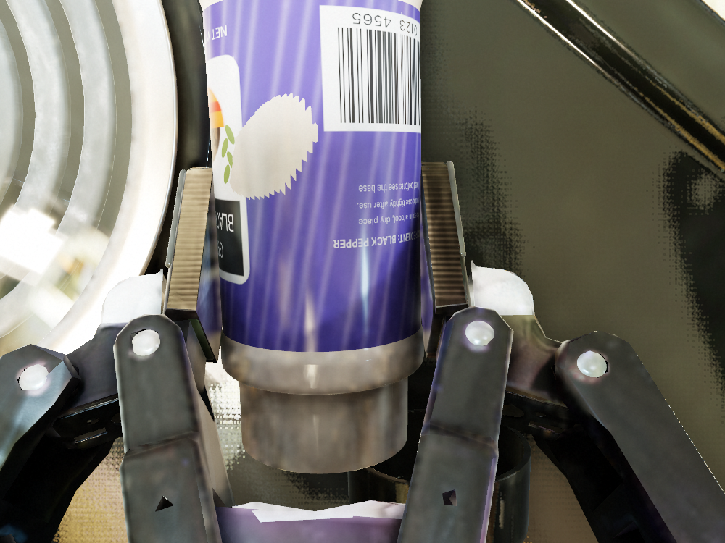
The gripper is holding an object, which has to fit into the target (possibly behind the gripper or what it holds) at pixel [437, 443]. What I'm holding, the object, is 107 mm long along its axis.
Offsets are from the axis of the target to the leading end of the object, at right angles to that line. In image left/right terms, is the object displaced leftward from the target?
Yes
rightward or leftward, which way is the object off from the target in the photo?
leftward
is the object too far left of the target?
yes
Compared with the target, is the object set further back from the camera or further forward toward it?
Further forward
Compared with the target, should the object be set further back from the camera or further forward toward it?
Further back
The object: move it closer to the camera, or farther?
Farther
